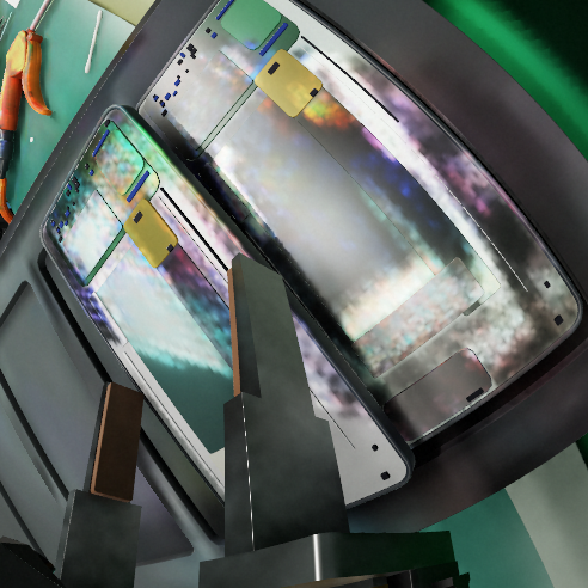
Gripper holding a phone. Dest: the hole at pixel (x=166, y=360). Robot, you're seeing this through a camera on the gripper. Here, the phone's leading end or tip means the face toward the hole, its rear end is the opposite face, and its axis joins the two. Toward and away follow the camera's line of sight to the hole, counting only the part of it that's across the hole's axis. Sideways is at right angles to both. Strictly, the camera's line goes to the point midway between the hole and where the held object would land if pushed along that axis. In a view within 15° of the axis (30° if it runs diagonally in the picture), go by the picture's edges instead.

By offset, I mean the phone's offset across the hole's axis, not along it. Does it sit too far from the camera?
No.
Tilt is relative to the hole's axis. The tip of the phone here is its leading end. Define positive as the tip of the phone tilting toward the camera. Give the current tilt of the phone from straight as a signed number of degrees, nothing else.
4
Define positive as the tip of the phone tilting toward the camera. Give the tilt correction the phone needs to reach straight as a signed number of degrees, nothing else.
-4
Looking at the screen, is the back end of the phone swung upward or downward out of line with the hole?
downward
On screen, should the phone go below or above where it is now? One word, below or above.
below
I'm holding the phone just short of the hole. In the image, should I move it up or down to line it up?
down
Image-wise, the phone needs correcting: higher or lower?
Lower
